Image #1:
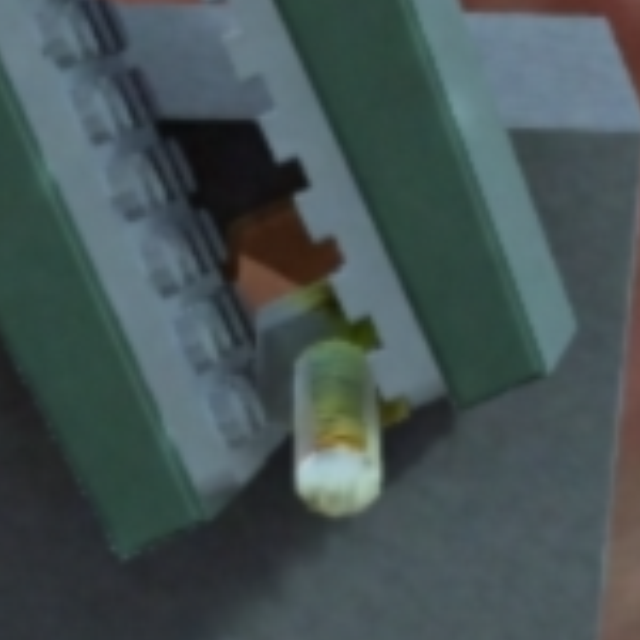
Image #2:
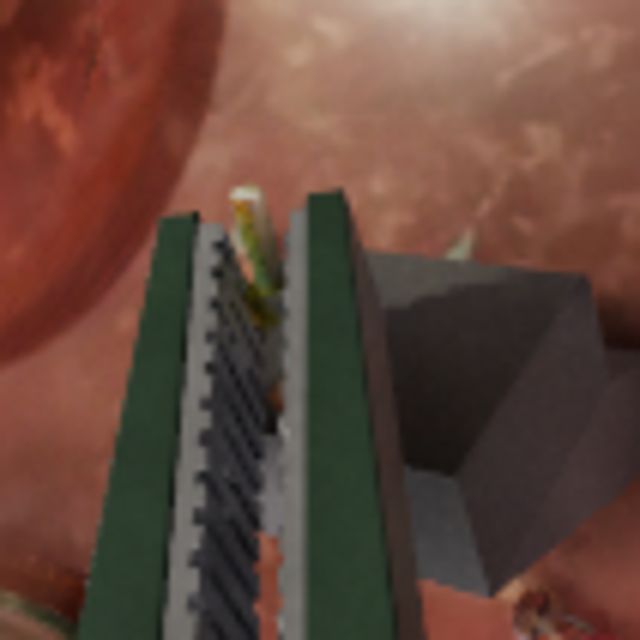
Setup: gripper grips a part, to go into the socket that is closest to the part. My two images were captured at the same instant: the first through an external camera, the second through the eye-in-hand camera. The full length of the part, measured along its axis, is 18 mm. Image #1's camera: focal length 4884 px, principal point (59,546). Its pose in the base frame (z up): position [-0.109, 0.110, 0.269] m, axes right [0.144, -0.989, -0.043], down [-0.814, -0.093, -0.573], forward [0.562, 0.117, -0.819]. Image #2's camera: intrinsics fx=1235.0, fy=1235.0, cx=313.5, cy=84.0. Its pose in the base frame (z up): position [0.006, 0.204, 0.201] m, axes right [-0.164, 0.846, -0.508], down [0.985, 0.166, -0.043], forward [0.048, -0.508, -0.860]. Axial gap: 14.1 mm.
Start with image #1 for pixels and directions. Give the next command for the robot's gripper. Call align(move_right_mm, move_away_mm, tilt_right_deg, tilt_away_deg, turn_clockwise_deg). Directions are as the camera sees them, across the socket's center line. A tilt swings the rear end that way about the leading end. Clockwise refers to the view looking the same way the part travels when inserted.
align(0.4, 1.6, 1, 1, 0)
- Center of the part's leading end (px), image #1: (332,348)
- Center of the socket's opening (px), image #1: (324,275)
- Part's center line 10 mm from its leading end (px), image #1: (344,420)
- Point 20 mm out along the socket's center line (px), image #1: (353,420)
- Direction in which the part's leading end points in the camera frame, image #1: [-0.01, -0.39, 0.92]
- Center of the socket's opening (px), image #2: (311,390)
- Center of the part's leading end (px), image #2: (280,310)
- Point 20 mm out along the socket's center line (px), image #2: (269,264)
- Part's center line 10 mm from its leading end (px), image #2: (258,245)
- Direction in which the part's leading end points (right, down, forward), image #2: [0.26, 0.87, 0.42]
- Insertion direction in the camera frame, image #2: [0.26, 0.88, 0.39]
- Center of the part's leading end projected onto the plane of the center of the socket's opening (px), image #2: (310,399)
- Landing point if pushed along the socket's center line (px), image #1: (312,249)
